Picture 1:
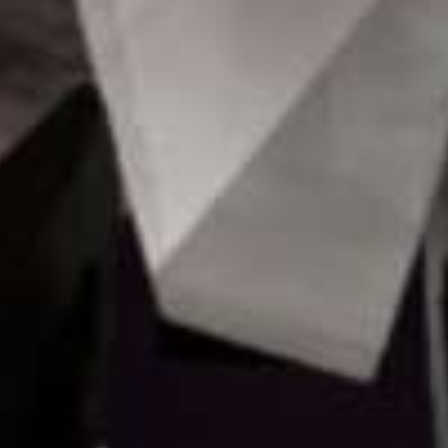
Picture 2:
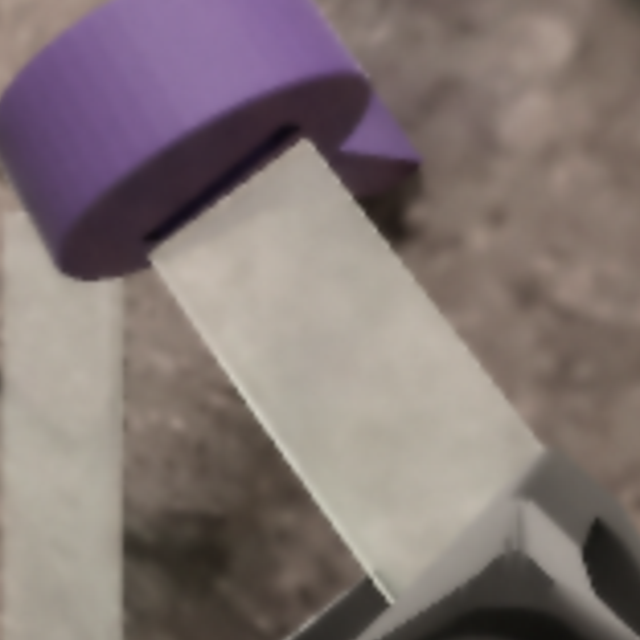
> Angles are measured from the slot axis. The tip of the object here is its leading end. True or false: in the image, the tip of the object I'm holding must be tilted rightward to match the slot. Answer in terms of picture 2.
True

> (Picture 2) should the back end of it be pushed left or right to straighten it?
left
